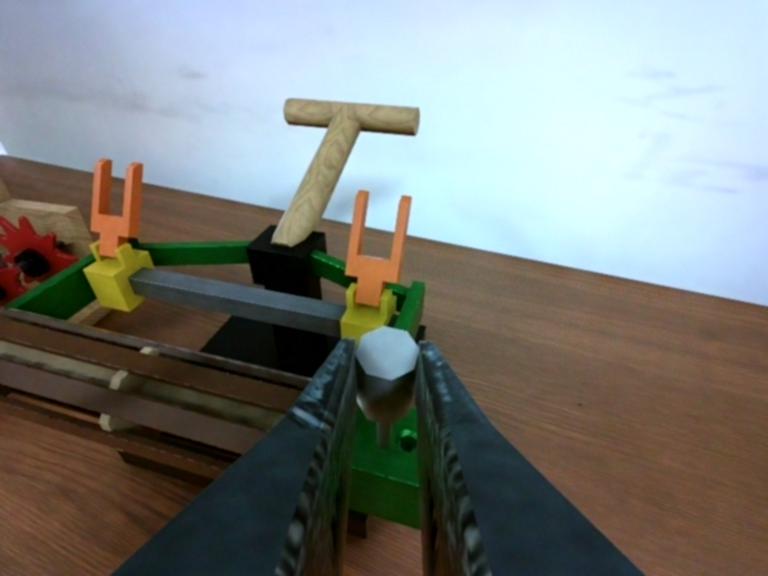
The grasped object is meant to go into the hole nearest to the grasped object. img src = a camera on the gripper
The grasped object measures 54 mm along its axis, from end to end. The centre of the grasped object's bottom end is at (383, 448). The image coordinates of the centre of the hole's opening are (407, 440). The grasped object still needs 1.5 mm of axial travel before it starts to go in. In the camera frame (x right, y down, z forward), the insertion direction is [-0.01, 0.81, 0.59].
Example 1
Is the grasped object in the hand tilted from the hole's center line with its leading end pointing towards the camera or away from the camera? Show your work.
If it were straight, the grasped object would be seen about 33° from end-on
It's seen about 22° from end-on
Its top leans 33 - 22 = 11° towards the camera, so its leading end points away from the camera
So: Away
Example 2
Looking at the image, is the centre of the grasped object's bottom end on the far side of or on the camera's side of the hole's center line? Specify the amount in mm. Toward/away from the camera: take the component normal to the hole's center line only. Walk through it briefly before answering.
Leading end at (383, 448), hole at (407, 440)
Gap along the axis ≈ 1.5 mm
Pushed straight in, it lands at (383, 450)
Its miss has a component of 11.2 px towards the camera
Scale that way ≈ 2.73 px/mm
Offset = 11.2 / 2.73 = 4.1 mm
So: Camera's side, 4.1 mm
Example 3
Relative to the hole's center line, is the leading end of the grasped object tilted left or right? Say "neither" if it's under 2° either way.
neither
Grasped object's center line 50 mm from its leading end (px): (386, 361)
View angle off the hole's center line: 34°
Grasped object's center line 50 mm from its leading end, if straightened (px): (384, 332)
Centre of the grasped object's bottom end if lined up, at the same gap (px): (407, 438)
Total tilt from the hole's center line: 10°
